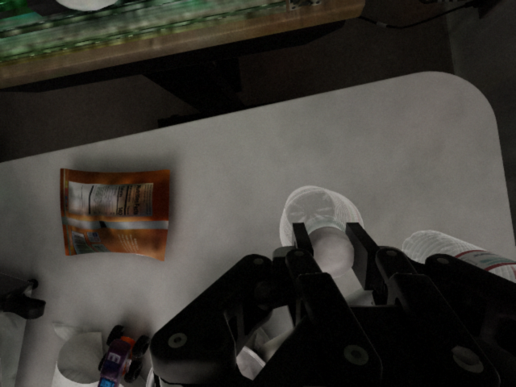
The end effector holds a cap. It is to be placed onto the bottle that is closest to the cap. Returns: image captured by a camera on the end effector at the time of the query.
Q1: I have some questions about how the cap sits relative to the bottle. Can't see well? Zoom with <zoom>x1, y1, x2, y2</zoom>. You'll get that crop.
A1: <zoom>290, 180, 400, 290</zoom>
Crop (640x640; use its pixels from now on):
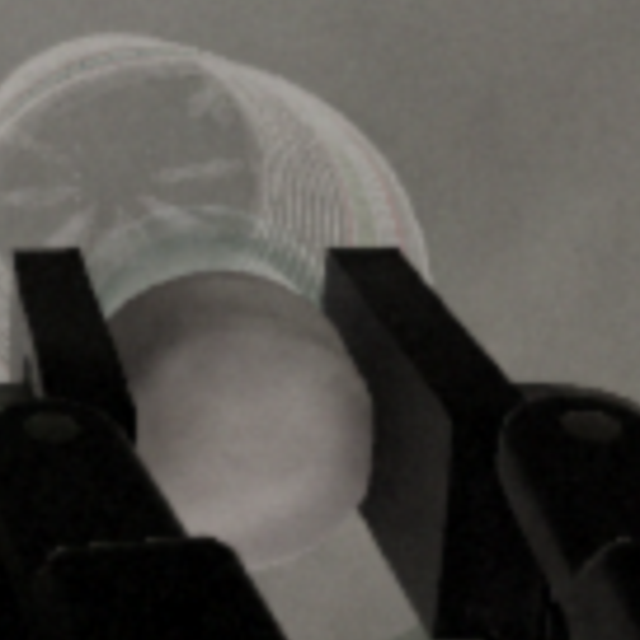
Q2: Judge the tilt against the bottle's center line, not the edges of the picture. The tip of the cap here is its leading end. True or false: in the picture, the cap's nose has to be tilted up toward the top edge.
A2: False
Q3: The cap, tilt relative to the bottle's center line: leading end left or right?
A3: Left
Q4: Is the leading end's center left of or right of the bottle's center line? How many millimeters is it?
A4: Left, 1.4 mm
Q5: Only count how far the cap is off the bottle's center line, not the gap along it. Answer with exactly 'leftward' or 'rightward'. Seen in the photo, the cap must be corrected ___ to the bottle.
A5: rightward
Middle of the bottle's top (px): (210,359)
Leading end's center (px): (211,396)
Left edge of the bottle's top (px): (76,355)
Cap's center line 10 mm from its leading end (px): (233,448)
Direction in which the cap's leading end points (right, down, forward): [0.04, -0.30, 0.95]
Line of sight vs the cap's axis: 31 degrees
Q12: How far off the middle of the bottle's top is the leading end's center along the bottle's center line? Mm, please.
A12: Can't tell exactly from nearly end-on: probably 3 to 22 mm. A side view would help.
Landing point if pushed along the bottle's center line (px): (196,366)
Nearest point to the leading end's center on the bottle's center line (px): (226,389)
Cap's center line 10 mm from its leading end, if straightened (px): (225,423)
